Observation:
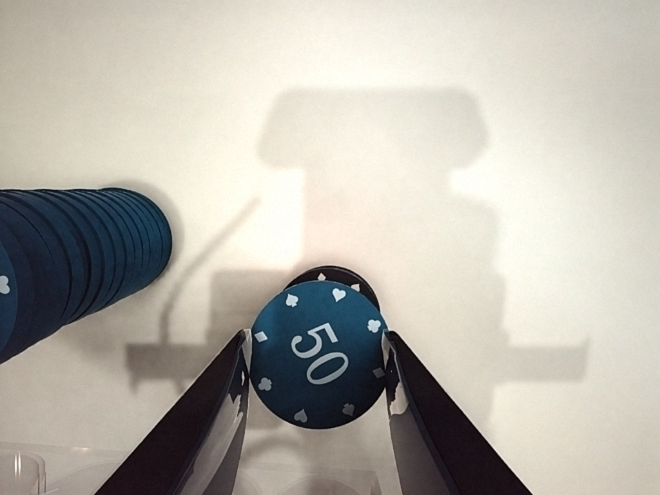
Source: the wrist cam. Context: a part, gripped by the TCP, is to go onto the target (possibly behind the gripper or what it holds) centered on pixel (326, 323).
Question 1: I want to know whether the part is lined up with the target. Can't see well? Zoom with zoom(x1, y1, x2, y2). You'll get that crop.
zoom(200, 235, 460, 495)
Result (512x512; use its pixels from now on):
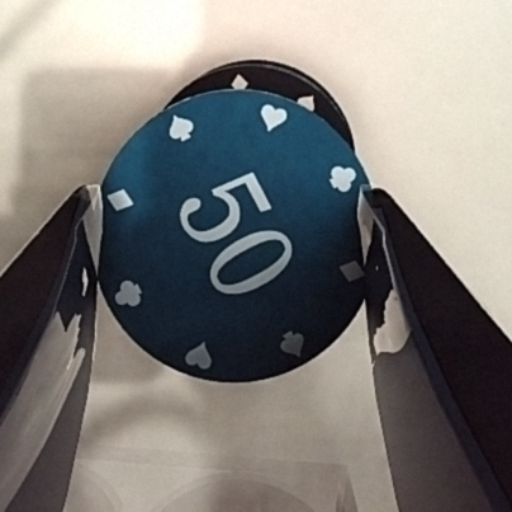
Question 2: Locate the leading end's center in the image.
[236, 227]
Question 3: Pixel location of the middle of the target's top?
[249, 173]
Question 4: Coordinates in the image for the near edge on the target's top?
[254, 65]
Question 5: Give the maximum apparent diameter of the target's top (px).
216 px
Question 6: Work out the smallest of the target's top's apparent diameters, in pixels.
209 px
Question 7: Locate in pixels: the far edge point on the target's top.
[244, 278]
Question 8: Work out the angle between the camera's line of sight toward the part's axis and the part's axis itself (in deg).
20 degrees
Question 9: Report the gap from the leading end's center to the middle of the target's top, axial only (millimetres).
21 mm
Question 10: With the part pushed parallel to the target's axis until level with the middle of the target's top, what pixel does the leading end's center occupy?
[240, 174]
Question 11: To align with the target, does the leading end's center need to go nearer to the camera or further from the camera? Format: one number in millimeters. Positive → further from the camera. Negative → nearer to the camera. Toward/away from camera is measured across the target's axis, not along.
0
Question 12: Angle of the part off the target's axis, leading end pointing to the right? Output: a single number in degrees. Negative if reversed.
-1
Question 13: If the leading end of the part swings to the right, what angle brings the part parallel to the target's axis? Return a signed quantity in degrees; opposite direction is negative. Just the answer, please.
1
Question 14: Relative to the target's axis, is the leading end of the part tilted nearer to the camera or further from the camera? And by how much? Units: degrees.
Further, 6 degrees
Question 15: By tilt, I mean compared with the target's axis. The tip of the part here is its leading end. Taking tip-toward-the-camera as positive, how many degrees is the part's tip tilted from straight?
-6 degrees
